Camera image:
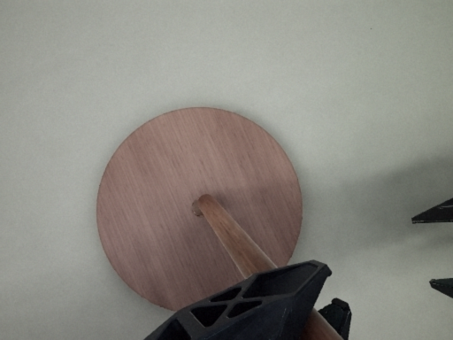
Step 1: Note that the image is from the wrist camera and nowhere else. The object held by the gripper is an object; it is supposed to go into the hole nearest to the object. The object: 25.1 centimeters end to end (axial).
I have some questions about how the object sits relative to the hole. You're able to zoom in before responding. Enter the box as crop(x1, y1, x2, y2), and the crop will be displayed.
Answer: crop(150, 150, 250, 250)
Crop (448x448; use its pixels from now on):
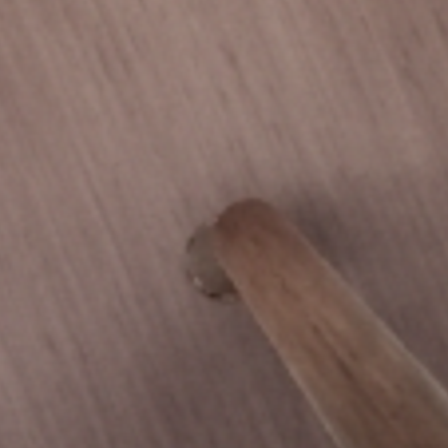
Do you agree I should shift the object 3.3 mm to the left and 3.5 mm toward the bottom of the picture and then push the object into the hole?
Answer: Not yet. Swing the object's back end 10° to the left and 14° toward the top of the picture, pivoting on its leading end. Then make that move, and guide it straight in.
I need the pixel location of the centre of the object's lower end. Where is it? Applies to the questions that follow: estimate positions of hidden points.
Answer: [249, 235]
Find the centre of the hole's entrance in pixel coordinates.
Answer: [228, 258]
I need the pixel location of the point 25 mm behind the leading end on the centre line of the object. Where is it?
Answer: [281, 278]
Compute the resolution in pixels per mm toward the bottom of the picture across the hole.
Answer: 6.4
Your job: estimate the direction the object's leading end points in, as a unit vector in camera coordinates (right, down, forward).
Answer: [-0.24, -0.14, 0.96]
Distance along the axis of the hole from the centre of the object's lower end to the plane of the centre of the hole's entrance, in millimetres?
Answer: Can't tell exactly from nearly end-on: about 0 to 23 mm. A look from the side would settle it.
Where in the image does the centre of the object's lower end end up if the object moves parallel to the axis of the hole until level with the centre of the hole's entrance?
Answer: [249, 235]
